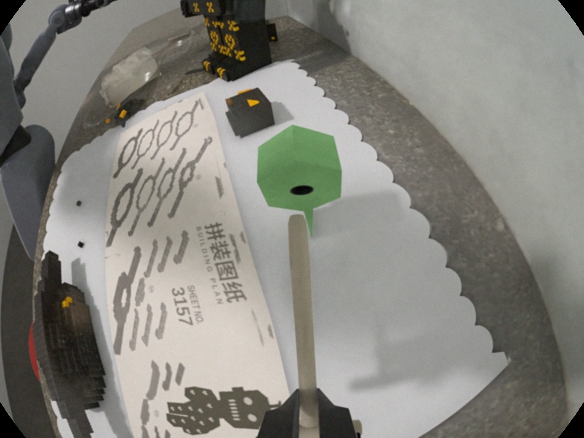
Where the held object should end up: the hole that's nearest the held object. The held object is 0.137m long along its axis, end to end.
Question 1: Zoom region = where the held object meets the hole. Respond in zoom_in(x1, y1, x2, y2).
zoom_in(220, 150, 370, 300)
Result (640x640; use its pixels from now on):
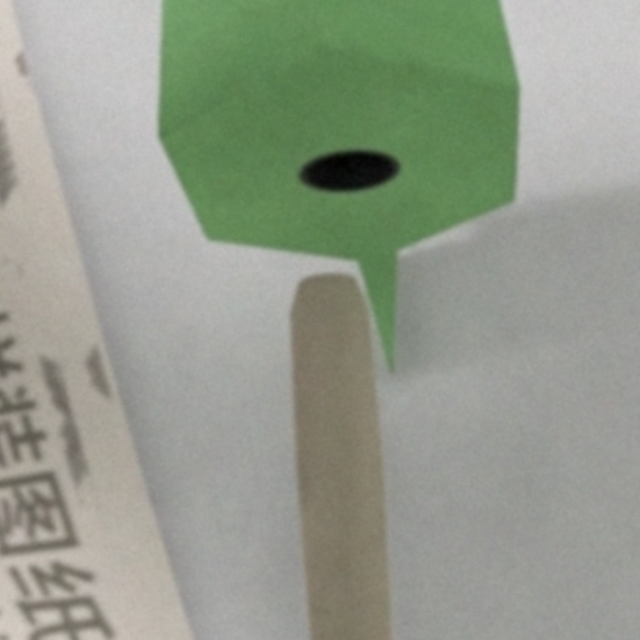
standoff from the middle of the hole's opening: 16 mm
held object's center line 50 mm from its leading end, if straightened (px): [352, 619]
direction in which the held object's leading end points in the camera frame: [-0.05, -0.89, 0.45]
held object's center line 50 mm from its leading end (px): [350, 620]

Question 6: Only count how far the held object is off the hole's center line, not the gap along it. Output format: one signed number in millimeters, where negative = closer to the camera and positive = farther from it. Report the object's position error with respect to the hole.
4

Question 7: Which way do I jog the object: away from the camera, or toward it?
toward
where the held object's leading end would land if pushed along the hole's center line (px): [319, 187]
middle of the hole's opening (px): [349, 171]
